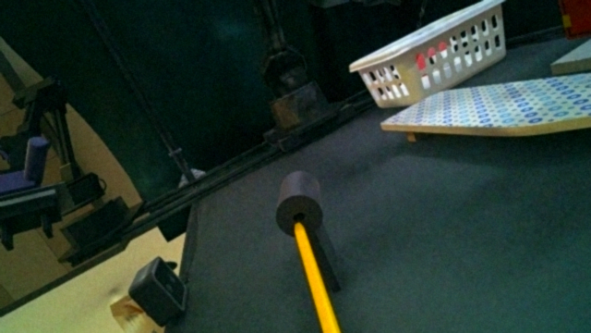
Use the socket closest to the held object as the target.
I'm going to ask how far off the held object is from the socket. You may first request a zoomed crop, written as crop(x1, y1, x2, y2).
crop(250, 180, 350, 280)
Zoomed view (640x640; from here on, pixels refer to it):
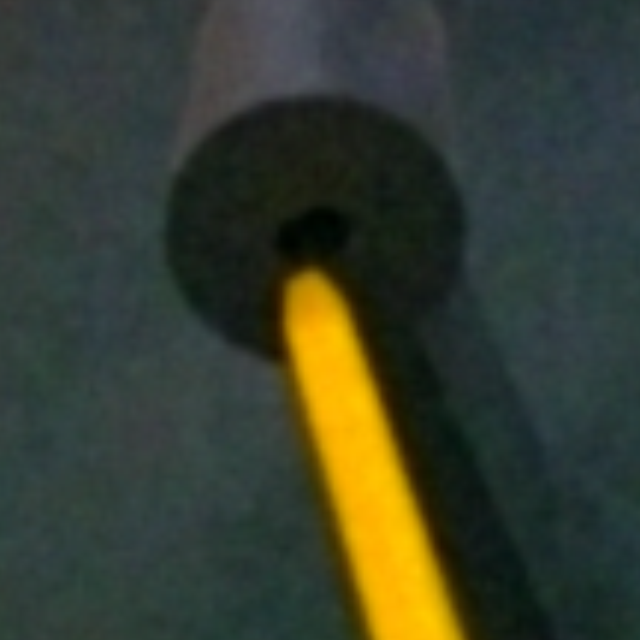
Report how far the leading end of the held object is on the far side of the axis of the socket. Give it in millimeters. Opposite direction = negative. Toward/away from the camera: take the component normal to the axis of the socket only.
4.3
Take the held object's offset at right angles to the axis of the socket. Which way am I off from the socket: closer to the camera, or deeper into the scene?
Deeper into the scene.
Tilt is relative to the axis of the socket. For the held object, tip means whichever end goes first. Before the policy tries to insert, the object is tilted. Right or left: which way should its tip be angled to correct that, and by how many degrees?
Right, 10 degrees
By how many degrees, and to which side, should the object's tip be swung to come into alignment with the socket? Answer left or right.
10 degrees, right
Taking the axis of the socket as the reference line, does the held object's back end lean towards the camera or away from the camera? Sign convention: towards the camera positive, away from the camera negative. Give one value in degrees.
0
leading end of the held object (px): (302, 276)
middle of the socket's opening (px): (313, 234)
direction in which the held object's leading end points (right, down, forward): [-0.14, -0.30, 0.94]
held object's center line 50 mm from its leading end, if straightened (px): (287, 557)
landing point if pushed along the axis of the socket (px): (303, 271)
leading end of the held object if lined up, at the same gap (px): (313, 239)
